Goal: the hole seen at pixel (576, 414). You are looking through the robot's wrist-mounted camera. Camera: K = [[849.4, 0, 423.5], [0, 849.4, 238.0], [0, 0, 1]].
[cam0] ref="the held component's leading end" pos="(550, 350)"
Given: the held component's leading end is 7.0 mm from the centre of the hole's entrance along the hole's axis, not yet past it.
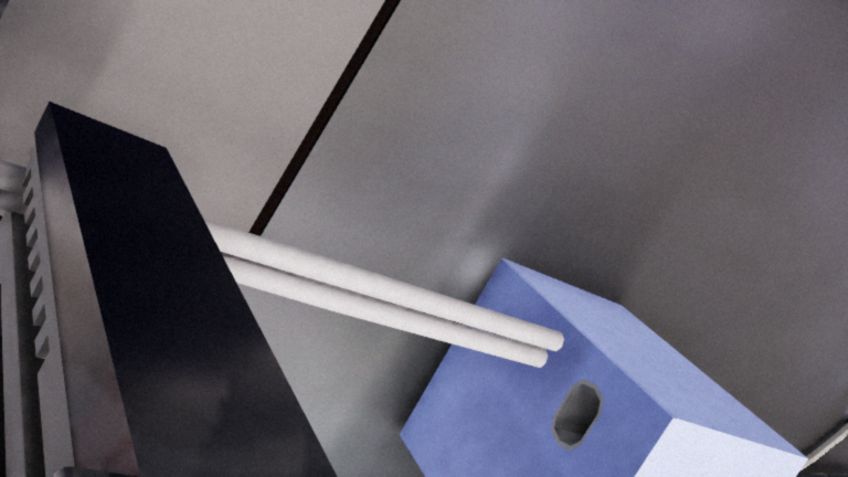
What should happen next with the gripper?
Swing the held component's back end 3° away from the camera, pivoting on its leading end. Move the held component 8.1 mm down in the image and 1.8 mm towards the camera. Then push it straight in.
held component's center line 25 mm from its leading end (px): (422, 312)
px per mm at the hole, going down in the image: 6.7
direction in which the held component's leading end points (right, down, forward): [0.77, 0.28, 0.58]
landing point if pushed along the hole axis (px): (582, 360)
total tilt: 3°
